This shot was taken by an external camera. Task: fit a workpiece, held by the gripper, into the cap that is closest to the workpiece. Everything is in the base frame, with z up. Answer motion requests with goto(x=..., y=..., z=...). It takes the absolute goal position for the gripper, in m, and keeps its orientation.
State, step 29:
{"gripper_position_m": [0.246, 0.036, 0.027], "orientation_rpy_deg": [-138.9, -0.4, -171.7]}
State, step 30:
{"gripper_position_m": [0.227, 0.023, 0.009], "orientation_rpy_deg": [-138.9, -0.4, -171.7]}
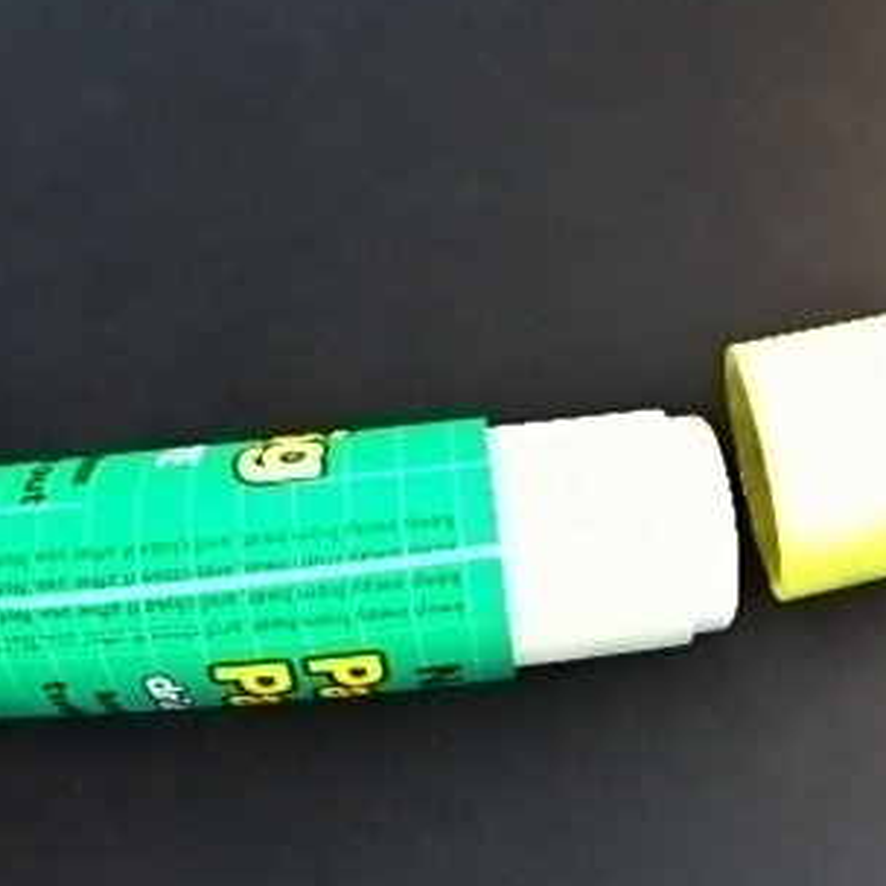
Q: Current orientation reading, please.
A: [-138.9, -0.4, -171.7]
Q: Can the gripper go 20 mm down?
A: goto(x=0.227, y=0.023, z=-0.011)
